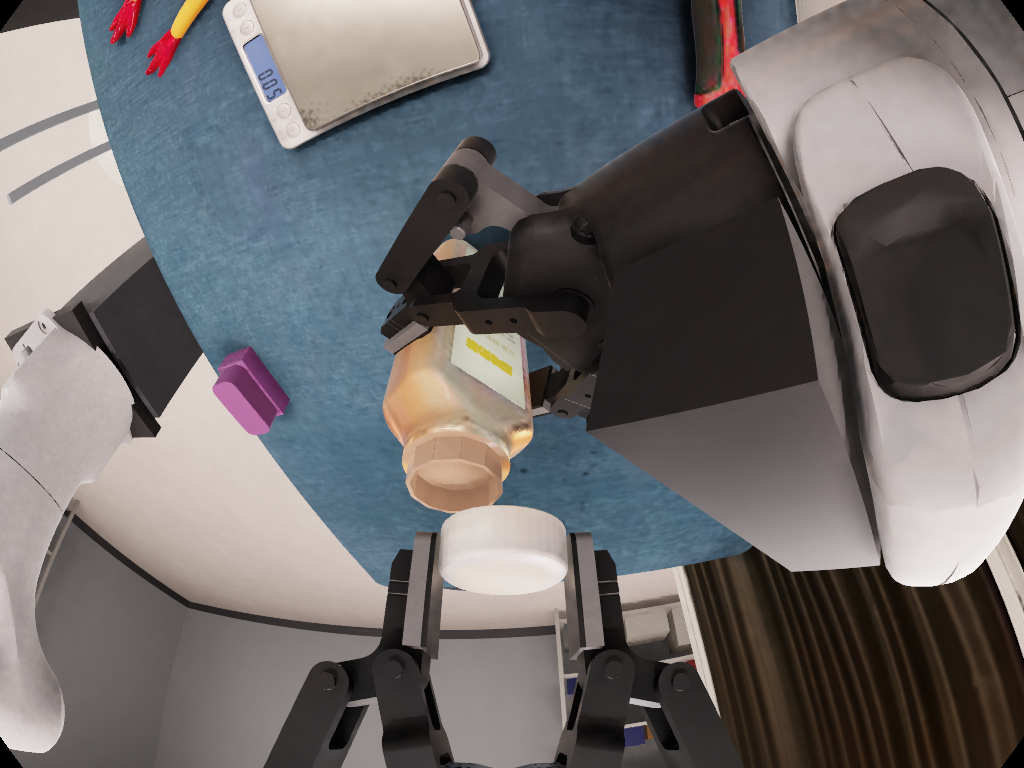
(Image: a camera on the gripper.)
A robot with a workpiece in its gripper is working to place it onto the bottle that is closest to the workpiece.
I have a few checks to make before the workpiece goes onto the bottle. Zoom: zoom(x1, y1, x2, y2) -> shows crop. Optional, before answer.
zoom(330, 330, 640, 640)
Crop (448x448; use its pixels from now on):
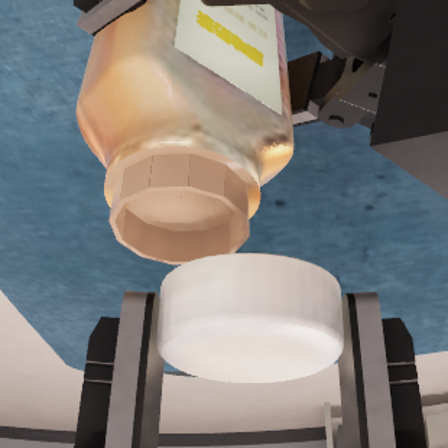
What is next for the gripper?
Swing the workpiece's tail end 2° towards the camera, pivoting on its leading end. Move the workpiece 17.2 mm left and 4.3 mm away from the camera. Then slide it straight on.
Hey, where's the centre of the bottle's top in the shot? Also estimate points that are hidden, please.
[179, 229]
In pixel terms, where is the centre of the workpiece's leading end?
[250, 294]
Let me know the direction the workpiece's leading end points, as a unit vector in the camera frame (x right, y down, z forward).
[-0.01, -0.70, 0.71]
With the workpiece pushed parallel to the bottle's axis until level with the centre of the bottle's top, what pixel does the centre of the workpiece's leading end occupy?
[249, 222]
